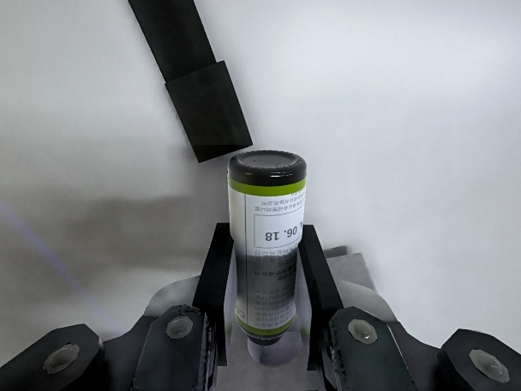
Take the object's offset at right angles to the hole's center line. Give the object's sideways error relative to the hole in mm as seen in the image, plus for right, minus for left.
-2.9 mm
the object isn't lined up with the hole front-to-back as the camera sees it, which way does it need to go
forward, toward the camera
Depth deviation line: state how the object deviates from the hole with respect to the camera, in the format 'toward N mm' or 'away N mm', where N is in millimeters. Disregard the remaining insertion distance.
away 1.2 mm
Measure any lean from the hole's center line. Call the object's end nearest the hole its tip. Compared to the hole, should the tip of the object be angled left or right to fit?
Right.
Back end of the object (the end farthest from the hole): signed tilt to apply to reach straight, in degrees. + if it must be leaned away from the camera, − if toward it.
7°
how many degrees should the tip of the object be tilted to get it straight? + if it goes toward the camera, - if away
+7°
